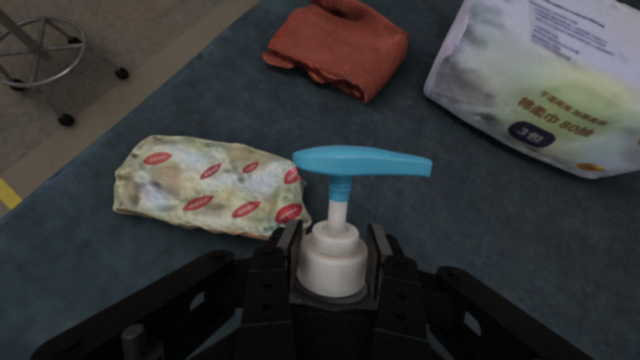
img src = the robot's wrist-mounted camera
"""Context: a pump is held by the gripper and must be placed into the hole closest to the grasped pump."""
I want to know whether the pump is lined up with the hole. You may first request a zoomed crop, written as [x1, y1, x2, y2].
[160, 60, 460, 360]
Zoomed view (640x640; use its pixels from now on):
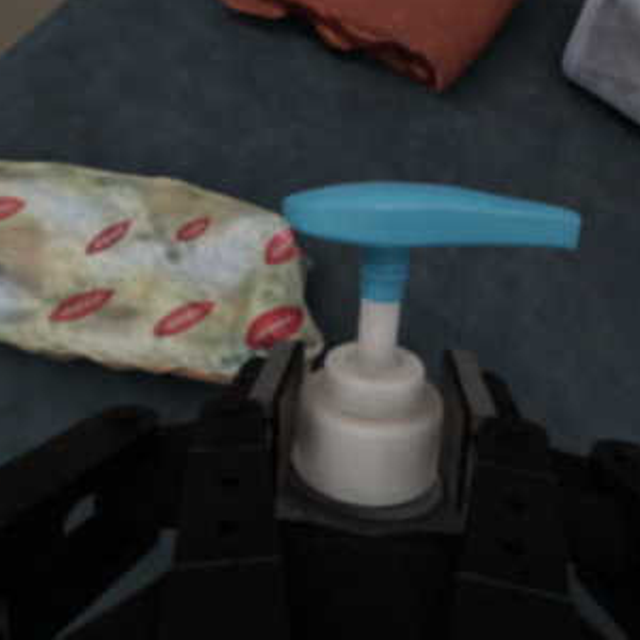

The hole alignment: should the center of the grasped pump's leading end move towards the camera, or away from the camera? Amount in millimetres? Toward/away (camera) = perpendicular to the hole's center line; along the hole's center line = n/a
away, 6 mm

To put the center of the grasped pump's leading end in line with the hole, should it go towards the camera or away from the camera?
away

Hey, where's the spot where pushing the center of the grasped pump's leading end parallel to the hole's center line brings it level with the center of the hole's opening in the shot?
(360, 478)

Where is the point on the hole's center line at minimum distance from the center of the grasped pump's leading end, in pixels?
(363, 446)

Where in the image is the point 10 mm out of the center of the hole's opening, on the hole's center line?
(367, 430)

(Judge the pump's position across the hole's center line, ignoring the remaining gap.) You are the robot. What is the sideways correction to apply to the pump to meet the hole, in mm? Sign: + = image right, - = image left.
-1 mm

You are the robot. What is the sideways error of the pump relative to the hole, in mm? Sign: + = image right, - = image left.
+1 mm

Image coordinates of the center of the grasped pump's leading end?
(365, 459)

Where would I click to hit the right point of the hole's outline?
(427, 483)

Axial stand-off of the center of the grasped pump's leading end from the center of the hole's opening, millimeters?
5 mm

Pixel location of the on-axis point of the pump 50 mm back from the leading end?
(384, 267)

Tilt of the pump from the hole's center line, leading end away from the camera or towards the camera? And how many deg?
away, 5 deg

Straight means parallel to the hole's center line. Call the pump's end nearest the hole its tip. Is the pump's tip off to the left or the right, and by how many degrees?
The right, 7°

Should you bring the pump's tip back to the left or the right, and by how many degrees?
The left, 7°

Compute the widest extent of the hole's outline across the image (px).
141 px

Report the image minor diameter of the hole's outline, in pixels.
73 px

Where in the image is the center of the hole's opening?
(359, 464)

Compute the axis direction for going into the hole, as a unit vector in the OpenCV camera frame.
[-0.20, 0.96, 0.20]
